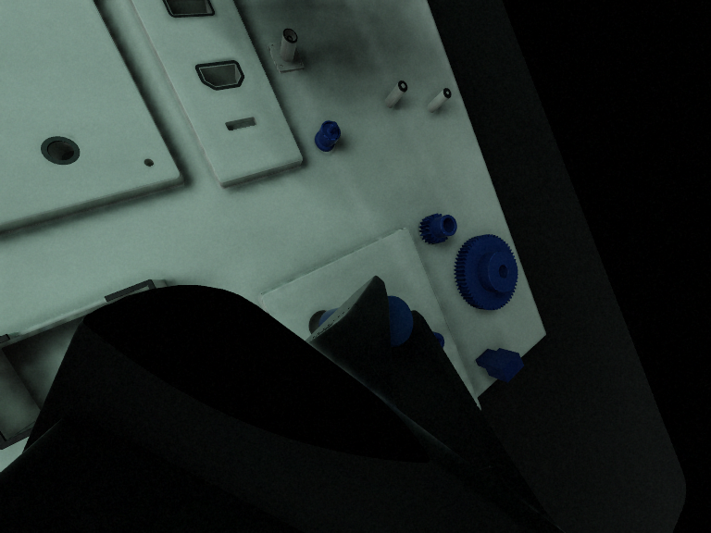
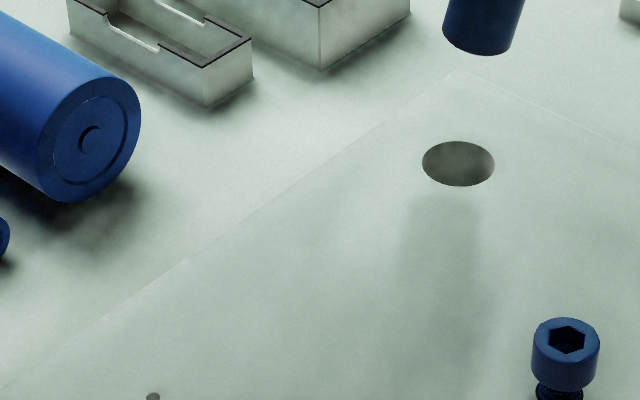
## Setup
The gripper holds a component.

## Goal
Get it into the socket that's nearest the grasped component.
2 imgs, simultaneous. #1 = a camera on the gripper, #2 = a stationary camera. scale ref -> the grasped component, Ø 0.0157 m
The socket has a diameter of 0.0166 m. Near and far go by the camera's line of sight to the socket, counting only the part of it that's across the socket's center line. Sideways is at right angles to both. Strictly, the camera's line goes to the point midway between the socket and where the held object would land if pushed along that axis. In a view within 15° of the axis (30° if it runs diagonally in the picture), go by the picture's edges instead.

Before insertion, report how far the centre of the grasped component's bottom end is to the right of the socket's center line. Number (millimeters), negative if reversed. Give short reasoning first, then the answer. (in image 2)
Leading end at x=476, y=36, socket at x=458, y=163
Gap along the axis ≈ 31.4 mm
Pushed straight in, it lands at x=468, y=149
Its miss has a component of 9.0 px to the right
Scale that way ≈ 4.31 px/mm
Offset = 9.0 / 4.31 = 2.1 mm
So: 2.1
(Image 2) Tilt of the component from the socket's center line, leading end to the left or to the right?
Left
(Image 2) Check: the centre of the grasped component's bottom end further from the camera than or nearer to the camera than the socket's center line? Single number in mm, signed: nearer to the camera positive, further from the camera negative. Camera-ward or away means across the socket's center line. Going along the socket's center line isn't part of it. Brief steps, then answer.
Image 2: leading end at x=476, y=36, socket at x=458, y=163
Image 1: leading end at x=333, y=325, socket at x=323, y=324
Let g be the gap along the axis, d the offset away from image 2's camera, and s the offset to the right in image 2
s ≈ 2.1 mm
In image 2 it looks 28.0 mm out along the axis: 0.78 g + 0.62 d = 28.0
In image 1 it looks 4.7 mm out along the axis: 0.32 g - 0.95 d - 0.02 s = 4.7
Solving: g = 31.4 mm, d = 5.6 mm
So: -5.6
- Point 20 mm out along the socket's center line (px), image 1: x=333, y=330
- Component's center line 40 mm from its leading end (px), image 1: x=378, y=321
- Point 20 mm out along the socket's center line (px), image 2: x=462, y=92
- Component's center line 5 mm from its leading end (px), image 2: x=481, y=17
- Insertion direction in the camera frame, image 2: [0.01, 0.77, 0.64]
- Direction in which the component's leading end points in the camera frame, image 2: [-0.18, 0.75, 0.63]
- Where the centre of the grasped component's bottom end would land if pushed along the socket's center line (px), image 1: x=316, y=317
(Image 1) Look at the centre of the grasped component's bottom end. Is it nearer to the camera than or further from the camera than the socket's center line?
Nearer
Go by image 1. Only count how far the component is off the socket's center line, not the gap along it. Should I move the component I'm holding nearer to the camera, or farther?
I should move it farther.
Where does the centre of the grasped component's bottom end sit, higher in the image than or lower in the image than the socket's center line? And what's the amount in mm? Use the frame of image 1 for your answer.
Higher, 2.1 mm
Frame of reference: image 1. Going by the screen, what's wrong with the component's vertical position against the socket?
It's high
